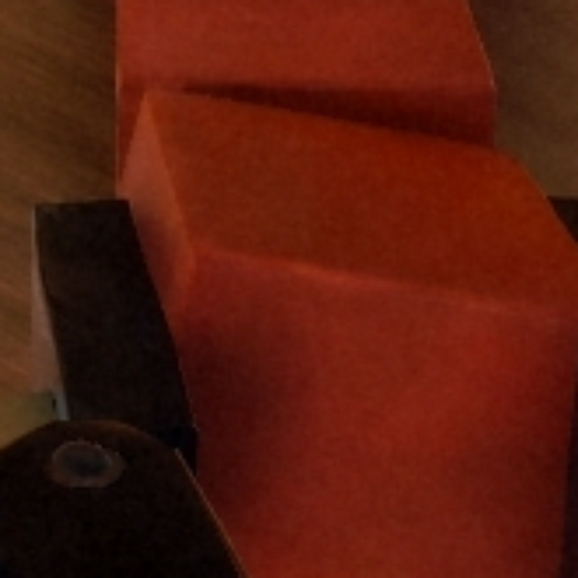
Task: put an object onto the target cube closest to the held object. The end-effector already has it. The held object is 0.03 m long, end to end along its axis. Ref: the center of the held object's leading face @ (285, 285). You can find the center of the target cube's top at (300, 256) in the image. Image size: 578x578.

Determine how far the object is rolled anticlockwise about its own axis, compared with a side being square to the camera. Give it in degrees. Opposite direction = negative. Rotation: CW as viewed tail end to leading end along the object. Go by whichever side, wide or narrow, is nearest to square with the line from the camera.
-34
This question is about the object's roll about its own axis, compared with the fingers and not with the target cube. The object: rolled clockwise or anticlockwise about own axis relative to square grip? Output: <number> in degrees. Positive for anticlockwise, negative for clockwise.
-11
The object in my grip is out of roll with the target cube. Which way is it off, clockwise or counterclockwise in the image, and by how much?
Clockwise, by 12°.
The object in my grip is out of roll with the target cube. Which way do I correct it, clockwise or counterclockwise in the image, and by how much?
Counterclockwise, by 12°.
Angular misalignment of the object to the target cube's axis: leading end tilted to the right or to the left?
Left
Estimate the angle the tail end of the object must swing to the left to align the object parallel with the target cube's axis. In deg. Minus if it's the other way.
7
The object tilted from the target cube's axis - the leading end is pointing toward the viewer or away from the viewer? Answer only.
Away
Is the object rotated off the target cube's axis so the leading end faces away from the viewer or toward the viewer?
Away
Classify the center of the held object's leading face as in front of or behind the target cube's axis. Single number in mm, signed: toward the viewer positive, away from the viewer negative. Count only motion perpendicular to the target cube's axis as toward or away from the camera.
-0.8
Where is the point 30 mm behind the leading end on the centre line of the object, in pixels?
(363, 480)
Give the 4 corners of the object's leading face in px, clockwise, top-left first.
(143, 81), (515, 148), (418, 476), (63, 417)
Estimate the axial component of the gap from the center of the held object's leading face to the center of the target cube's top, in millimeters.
2.8 mm
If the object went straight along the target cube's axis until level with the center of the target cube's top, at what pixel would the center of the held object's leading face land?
(283, 267)
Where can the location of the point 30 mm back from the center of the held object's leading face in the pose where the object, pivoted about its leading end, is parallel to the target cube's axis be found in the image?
(313, 509)
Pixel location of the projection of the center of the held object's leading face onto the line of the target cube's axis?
(302, 273)
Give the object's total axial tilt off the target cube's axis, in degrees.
7 degrees
